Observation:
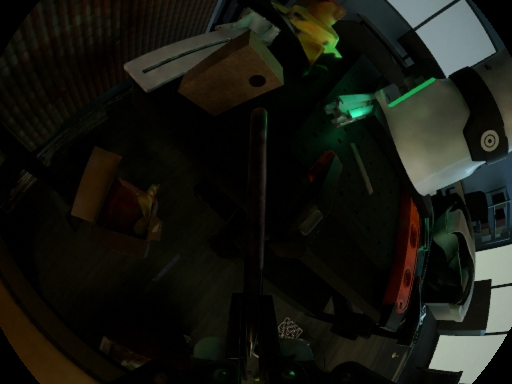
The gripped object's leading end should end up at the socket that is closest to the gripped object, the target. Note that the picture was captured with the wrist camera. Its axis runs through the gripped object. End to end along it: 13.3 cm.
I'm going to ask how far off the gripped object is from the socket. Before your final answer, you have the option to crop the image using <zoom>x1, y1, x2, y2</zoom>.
<zoom>210, 50, 310, 150</zoom>
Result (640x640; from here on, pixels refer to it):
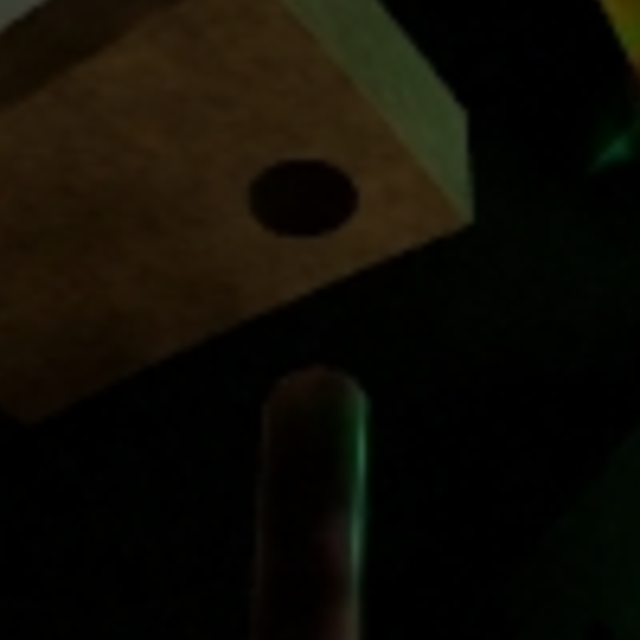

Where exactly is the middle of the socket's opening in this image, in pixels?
[302, 199]

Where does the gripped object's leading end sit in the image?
[317, 389]

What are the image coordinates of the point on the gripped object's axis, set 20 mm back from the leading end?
[310, 592]

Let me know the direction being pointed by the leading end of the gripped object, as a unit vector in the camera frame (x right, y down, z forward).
[0.04, -0.98, 0.19]

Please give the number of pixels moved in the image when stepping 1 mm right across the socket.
10.6

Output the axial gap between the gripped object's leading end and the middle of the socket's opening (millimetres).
22.0 mm

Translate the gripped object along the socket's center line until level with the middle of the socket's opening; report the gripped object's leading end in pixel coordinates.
[325, 224]

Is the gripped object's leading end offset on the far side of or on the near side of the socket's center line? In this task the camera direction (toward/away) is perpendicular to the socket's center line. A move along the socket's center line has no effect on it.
far side

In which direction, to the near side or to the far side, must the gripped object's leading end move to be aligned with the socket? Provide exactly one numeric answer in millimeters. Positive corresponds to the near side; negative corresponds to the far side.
3.1

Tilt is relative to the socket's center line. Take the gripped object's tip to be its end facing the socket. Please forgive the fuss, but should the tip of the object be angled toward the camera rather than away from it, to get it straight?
No

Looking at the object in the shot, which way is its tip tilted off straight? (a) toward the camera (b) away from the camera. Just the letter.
a
